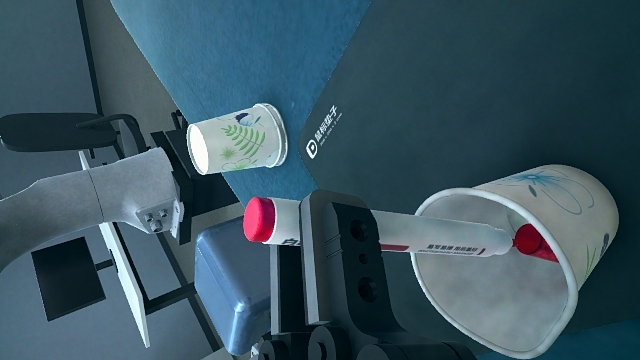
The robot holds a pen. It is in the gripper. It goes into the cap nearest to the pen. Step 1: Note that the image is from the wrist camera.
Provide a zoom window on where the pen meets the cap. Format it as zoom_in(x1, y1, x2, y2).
zoom_in(450, 180, 560, 290)
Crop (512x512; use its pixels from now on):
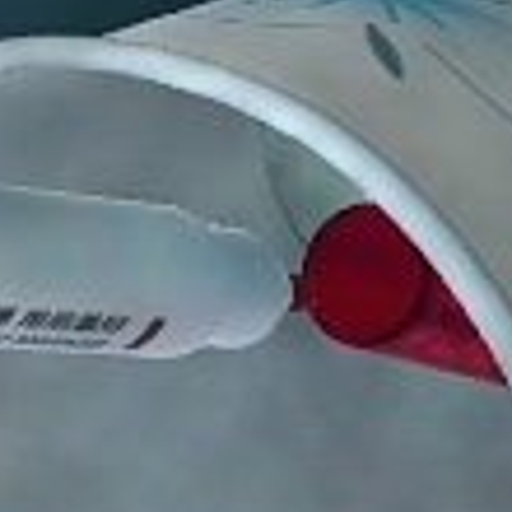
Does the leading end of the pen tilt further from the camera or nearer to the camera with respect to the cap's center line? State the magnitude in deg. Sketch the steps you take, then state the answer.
If it were straight, the pen would be seen about 42° from end-on
It's seen about 30° from end-on
Its back end leans 42 - 30 = 12° nearer to the camera, so its leading end points further from the camera
So: further, 12 degrees
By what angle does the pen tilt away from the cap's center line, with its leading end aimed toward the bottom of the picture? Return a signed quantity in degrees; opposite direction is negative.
-5
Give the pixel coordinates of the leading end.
[303, 293]
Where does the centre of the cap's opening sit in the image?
[362, 274]
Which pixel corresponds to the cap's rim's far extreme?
[309, 260]
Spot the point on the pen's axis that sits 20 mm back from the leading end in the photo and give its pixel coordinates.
[187, 282]
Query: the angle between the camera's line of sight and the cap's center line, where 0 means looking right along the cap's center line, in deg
40 degrees
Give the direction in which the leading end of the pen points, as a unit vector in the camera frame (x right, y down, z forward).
[0.84, 0.14, 0.52]
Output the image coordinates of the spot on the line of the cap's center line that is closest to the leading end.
[312, 260]
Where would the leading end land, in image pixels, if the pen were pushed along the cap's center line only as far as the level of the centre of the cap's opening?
[353, 307]
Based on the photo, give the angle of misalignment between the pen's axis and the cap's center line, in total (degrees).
13 degrees
